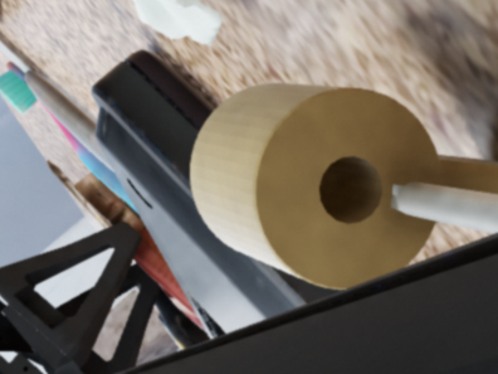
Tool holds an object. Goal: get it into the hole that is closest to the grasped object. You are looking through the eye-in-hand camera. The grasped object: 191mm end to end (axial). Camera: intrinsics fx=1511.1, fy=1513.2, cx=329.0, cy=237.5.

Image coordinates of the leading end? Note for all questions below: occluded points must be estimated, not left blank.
(395, 195)

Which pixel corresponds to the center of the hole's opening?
(351, 189)

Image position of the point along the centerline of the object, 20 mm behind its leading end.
(434, 202)

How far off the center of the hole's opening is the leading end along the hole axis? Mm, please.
1.9 mm

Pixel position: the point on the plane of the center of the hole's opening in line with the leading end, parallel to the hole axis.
(390, 194)

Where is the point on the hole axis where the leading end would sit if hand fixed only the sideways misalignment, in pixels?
(355, 191)

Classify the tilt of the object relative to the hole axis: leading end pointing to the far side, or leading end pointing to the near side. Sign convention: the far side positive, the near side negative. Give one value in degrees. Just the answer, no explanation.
+6

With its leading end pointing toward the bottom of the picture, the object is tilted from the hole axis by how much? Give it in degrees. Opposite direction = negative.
+1

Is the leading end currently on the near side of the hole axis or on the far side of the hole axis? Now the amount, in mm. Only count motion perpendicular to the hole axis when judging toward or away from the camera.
Far side, 6.6 mm
